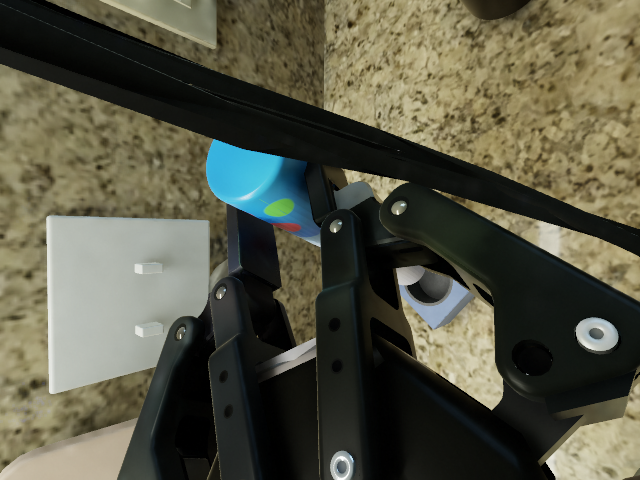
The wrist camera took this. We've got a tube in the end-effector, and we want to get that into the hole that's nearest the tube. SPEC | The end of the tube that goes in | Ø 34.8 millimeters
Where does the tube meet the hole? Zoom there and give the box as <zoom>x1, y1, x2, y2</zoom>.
<zoom>360, 190, 500, 330</zoom>
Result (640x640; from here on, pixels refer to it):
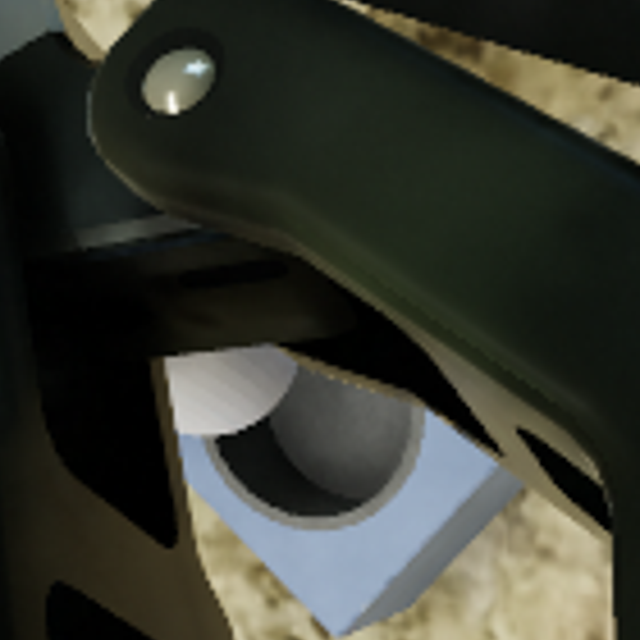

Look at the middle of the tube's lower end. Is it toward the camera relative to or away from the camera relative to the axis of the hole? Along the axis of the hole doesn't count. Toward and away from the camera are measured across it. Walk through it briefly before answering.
Leading end at [208, 344], hole at [304, 407]
Gap along the axis ≈ 9.6 mm
Pushed straight in, it lands at [234, 341]
Its miss has a component of 56.3 px away from the camera
Scale that way ≈ 4.84 px/mm
Offset = 56.3 / 4.84 = 11.6 mm
Answer: Away

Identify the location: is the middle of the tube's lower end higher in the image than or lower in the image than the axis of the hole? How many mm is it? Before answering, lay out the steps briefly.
Leading end at [208, 344], hole at [304, 407]
Gap along the axis ≈ 9.6 mm
Pushed straight in, it lands at [234, 341]
Its miss has a component of 76.9 px up in the image
Scale that way ≈ 5.35 px/mm
Offset = 76.9 / 5.35 = 14.4 mm
Answer: 14.4 mm higher

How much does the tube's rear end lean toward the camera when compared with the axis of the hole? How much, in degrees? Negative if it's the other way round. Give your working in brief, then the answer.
Leading end at [208, 344]
10 mm back along its center line: [194, 336]
If it were straight, that would be at [181, 348]
The difference has a component of 13.6 px toward the camera
At about 4.84 px/mm, that's 13.6 / 4.84 = 2.8 mm
Its rear end leans asin(2.8 / 10) = 16° that way, so its leading end points away from the camera
Answer: 16

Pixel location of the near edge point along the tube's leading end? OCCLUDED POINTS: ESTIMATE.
[302, 333]

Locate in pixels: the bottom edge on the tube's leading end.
[222, 436]

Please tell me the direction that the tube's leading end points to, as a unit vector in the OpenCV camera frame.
[0.46, 0.22, 0.86]

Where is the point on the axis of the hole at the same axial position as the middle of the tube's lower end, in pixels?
[280, 412]
